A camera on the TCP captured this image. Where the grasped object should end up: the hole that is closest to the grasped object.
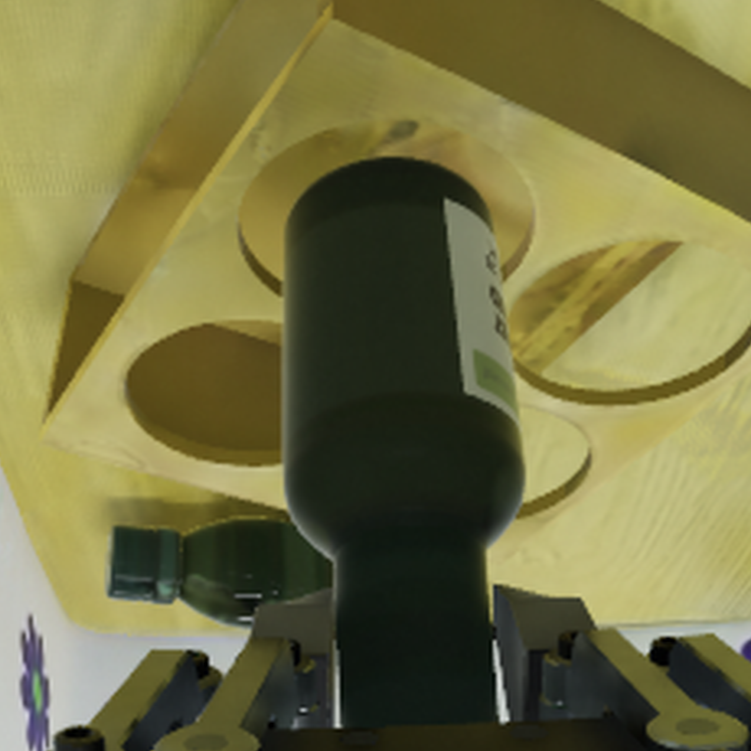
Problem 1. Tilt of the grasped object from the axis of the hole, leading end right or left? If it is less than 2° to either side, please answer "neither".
neither
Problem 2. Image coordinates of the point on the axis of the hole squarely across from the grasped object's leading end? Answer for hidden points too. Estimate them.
(387, 240)
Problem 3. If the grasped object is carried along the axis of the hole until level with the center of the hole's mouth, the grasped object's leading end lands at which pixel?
(387, 210)
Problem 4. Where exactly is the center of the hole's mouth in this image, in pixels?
(386, 231)
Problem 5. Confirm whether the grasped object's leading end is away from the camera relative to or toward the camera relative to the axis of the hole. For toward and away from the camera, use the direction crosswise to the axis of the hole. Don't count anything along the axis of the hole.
Toward
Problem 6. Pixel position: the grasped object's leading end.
(387, 219)
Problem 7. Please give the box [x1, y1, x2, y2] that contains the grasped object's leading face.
[291, 151, 482, 280]
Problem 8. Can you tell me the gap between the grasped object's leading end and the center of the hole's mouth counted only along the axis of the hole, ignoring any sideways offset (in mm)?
2.8 mm
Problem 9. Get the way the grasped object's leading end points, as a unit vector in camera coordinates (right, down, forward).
[-0.04, -0.85, 0.53]
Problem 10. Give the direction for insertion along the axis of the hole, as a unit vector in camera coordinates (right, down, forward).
[-0.03, -0.84, 0.55]
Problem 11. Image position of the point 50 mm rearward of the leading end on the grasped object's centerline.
(399, 404)
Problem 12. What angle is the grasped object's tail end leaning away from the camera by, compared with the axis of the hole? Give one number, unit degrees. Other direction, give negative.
1
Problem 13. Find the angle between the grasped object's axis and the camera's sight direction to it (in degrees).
48°
